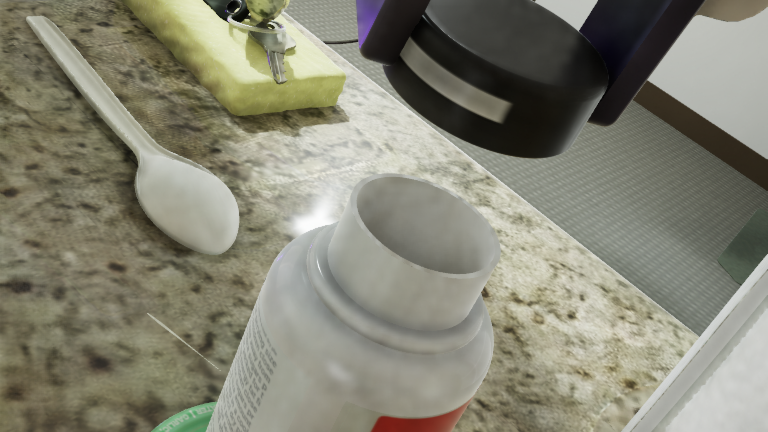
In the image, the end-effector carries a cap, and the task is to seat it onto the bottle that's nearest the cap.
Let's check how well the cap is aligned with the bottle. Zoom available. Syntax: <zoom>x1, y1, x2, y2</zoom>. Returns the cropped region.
<zoom>190, 0, 610, 420</zoom>
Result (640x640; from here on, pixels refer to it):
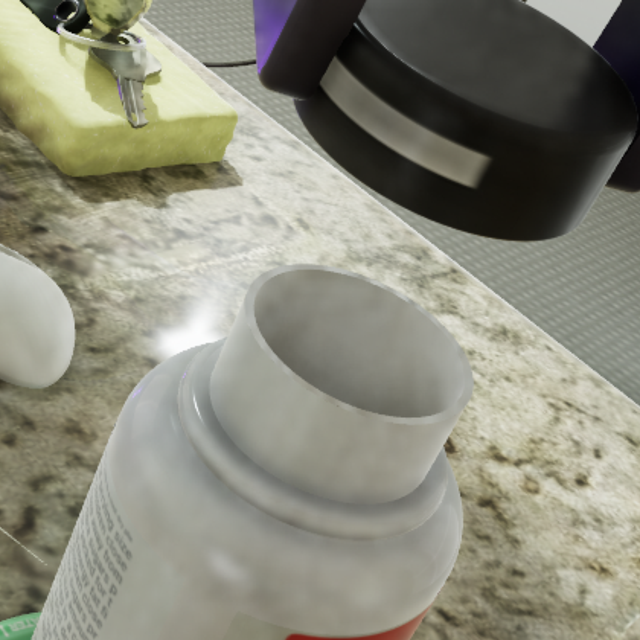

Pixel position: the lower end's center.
(440, 143)

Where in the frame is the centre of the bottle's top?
(361, 339)

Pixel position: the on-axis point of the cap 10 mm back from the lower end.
(474, 74)

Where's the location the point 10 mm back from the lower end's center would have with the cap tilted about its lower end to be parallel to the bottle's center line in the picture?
(475, 73)

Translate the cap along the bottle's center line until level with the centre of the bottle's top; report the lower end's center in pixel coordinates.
(363, 297)

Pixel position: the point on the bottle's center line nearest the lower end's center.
(442, 180)

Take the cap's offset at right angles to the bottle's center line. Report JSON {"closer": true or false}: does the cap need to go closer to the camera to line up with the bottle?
{"closer": true}

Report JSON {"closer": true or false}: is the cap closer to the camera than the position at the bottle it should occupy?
{"closer": false}

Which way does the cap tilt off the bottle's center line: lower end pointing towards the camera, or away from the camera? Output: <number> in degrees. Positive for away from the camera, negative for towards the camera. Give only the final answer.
2.7

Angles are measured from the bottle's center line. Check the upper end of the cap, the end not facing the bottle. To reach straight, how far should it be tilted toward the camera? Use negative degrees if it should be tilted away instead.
-2.7°
